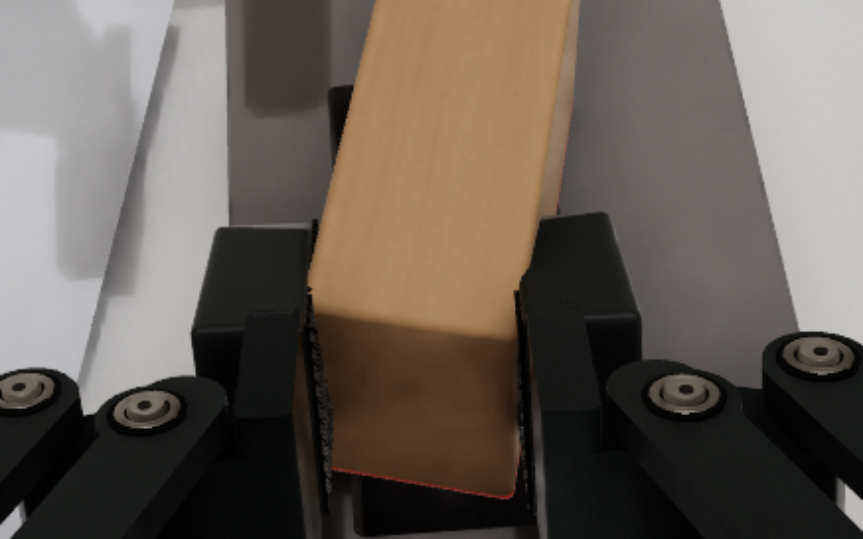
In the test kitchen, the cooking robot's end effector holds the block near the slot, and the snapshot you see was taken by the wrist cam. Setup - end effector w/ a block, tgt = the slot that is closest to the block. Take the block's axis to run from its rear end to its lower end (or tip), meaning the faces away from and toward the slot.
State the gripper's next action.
Roll the block 14 degrees counterclockwise, as seen from its rear end. Then push it straight in.
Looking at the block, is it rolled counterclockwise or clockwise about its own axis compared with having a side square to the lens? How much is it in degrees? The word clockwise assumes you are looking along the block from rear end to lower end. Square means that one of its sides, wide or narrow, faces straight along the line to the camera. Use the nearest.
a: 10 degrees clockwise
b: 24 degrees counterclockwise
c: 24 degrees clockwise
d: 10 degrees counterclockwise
a
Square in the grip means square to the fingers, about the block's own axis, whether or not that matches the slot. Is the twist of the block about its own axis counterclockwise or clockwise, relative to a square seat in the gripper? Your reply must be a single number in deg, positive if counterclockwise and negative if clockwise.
-12
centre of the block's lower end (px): (457, 272)
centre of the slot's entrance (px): (453, 282)
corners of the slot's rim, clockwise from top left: (327, 86), (537, 67), (607, 520), (353, 538)
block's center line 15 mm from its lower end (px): (455, 186)
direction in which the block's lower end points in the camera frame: [0.10, 0.61, 0.79]
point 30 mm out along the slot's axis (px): (441, 99)
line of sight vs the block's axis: 31 degrees
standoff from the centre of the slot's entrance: 1 mm
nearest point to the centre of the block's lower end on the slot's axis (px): (453, 276)
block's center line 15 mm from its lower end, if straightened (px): (452, 186)
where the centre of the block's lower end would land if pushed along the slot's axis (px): (458, 279)
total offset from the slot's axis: 1 mm
